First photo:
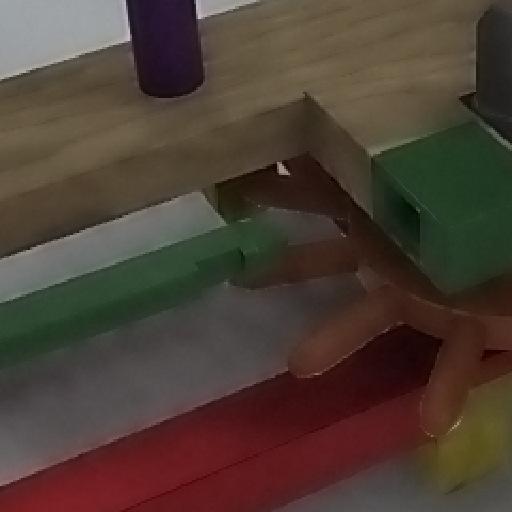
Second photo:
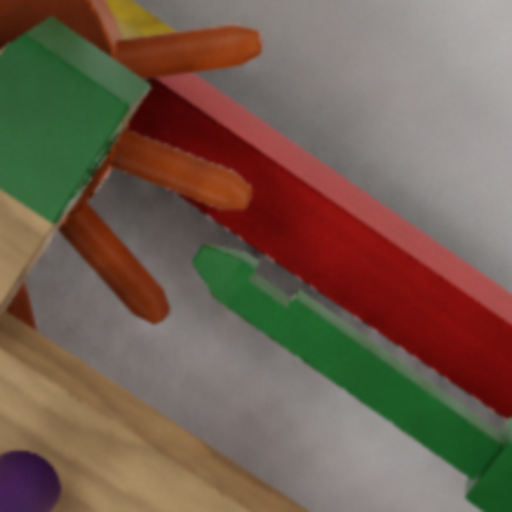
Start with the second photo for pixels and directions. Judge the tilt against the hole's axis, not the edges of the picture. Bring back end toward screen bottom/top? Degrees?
Toward screen top, 2°
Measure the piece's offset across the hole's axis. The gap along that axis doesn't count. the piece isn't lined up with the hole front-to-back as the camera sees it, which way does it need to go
back, away from the camera
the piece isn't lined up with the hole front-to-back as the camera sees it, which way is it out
forward, toward the camera
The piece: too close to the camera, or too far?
Too close
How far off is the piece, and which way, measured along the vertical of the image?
2 mm toward the bottom
